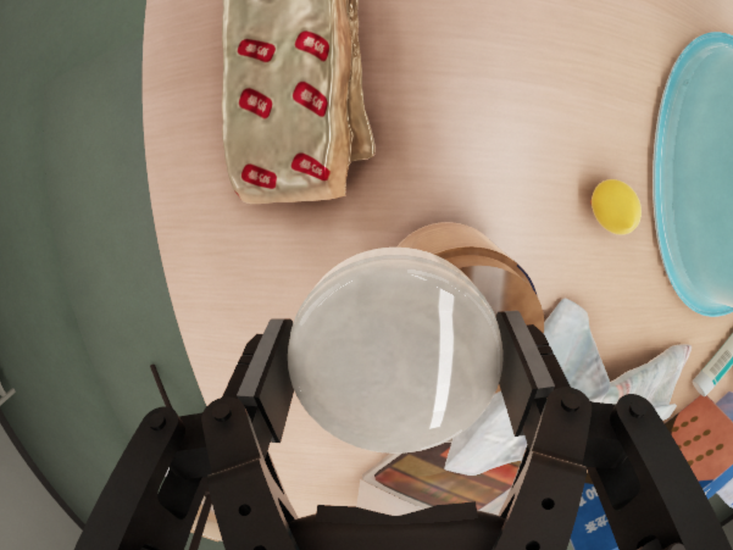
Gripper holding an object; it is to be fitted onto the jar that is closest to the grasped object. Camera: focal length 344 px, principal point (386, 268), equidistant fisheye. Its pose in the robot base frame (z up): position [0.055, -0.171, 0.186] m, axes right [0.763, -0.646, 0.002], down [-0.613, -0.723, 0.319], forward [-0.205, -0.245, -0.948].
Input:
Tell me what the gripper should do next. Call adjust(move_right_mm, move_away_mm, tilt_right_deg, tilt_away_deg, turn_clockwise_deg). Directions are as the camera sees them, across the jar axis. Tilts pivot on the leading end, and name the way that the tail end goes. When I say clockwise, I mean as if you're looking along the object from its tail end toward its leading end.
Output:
adjust(27.8, 11.0, 0, 6, 0)
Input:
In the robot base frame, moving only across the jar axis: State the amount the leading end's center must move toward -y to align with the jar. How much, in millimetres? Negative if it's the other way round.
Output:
22
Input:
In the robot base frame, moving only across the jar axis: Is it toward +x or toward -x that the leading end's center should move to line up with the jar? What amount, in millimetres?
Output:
+x, 21 mm
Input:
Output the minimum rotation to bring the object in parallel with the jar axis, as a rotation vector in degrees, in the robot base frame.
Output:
[5, -3, 0]
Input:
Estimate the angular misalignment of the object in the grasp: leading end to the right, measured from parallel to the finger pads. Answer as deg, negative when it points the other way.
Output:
0
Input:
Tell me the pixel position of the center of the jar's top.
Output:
(471, 341)
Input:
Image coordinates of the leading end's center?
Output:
(395, 343)
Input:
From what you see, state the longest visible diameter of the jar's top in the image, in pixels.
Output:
158 px
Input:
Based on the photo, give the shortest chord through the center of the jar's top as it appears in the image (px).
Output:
131 px
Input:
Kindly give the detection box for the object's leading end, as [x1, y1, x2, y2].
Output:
[300, 247, 490, 419]
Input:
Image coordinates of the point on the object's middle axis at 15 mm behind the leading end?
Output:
(395, 362)
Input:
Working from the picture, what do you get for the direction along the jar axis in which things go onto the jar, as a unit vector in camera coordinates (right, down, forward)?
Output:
[0.00, -0.32, 0.95]
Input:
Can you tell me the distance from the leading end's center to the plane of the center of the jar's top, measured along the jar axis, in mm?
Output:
5 mm
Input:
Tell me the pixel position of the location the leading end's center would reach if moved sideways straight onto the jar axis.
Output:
(474, 348)
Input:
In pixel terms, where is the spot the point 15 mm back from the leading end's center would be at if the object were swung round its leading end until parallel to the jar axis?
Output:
(396, 366)
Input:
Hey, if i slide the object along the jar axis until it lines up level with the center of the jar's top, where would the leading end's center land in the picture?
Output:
(394, 335)
